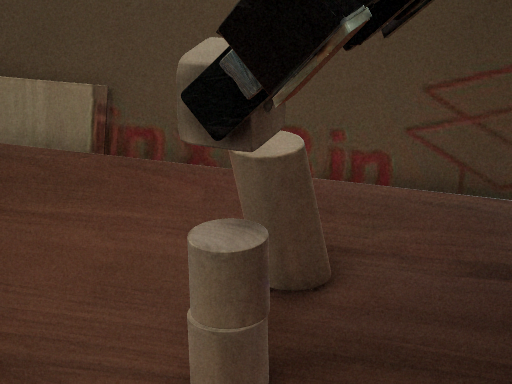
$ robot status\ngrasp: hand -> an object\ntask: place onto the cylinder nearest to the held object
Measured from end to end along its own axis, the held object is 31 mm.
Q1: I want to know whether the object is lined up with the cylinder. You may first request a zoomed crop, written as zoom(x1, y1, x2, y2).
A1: zoom(120, 80, 350, 310)
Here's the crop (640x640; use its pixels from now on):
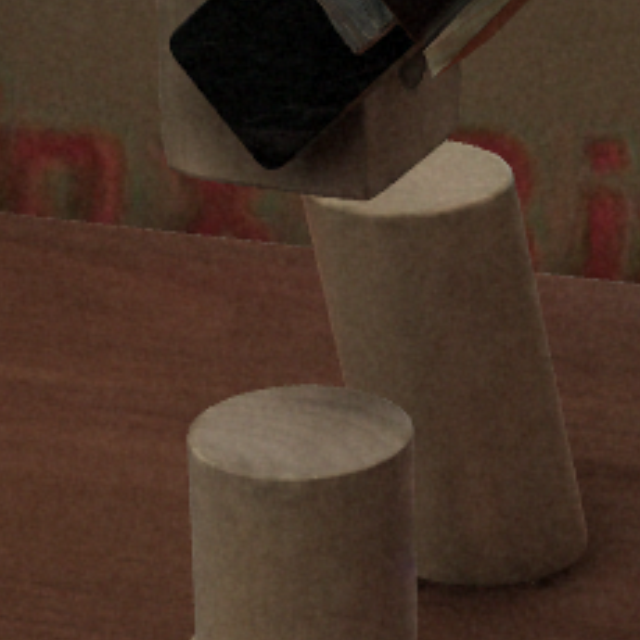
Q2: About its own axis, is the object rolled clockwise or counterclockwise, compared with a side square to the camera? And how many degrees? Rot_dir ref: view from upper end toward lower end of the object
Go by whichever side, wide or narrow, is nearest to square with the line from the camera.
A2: Clockwise, 26°
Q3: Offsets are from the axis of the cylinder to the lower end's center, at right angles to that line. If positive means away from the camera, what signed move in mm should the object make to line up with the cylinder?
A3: -8.7 mm
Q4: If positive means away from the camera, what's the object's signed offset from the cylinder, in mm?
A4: +8.7 mm
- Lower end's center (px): (311, 153)
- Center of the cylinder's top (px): (300, 430)
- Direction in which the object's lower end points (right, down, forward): [0.03, 0.92, 0.38]
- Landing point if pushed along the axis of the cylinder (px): (320, 400)
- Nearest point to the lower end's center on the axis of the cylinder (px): (290, 179)
